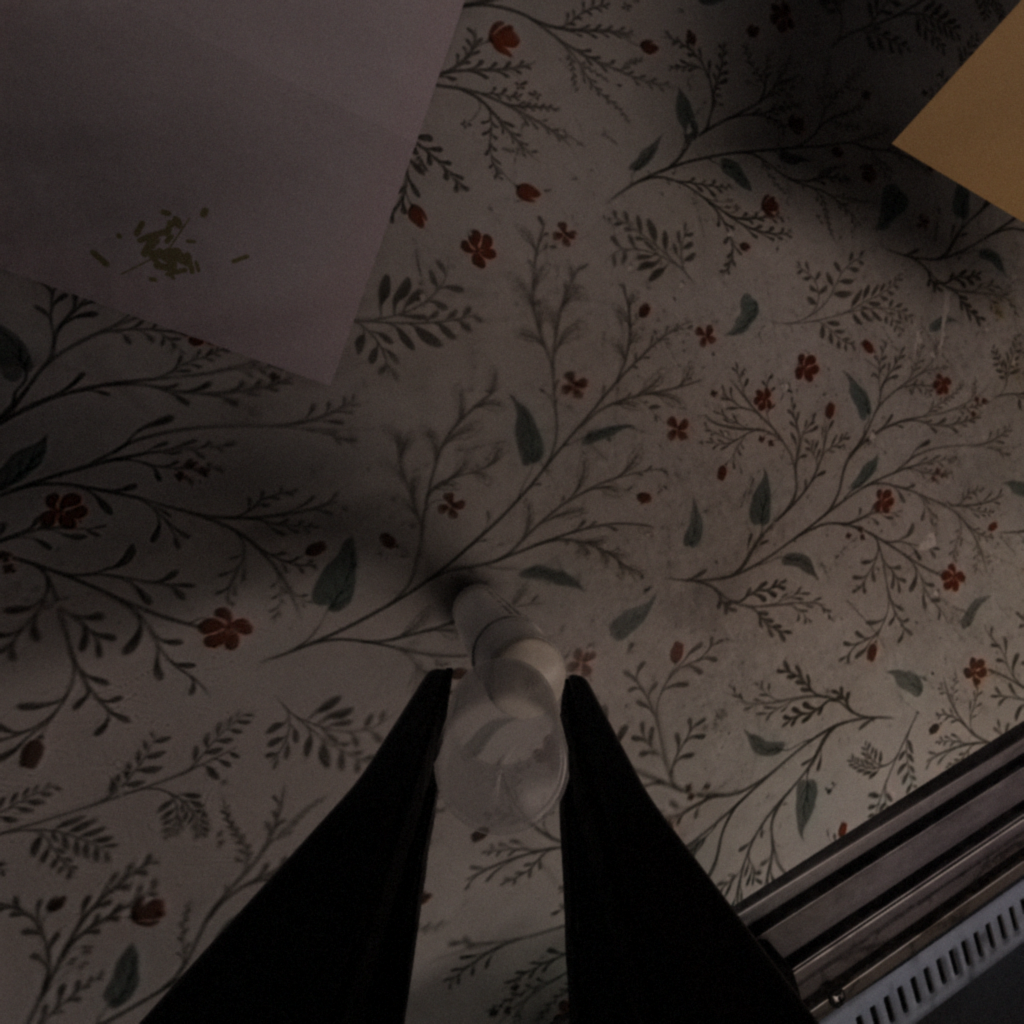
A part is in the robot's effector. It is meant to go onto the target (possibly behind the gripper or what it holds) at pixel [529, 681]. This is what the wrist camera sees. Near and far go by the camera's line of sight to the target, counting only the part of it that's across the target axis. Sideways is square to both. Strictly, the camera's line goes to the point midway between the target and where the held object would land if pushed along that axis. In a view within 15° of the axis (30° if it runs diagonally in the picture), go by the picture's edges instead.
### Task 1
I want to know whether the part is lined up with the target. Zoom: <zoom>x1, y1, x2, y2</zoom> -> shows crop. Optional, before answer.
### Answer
<zoom>360, 560, 620, 820</zoom>
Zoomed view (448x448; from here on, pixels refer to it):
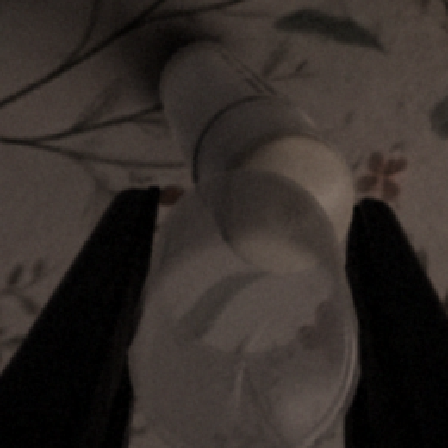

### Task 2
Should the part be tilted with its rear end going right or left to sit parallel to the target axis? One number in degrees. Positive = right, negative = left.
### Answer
9

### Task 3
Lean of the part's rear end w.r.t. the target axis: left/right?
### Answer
Left

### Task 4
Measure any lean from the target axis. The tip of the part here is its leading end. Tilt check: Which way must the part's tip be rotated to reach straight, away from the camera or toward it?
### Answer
The tip must be rotated 9° toward the camera.
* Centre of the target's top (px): (292, 209)
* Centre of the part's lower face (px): (246, 262)
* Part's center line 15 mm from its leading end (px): (245, 312)
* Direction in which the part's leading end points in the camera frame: [-0.01, 0.05, 1.00]
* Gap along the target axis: 0.0125 m
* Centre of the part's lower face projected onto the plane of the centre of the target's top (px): (230, 227)
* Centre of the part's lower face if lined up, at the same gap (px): (316, 241)
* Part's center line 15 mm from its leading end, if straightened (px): (272, 317)
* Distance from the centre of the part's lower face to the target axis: 0.0103 m
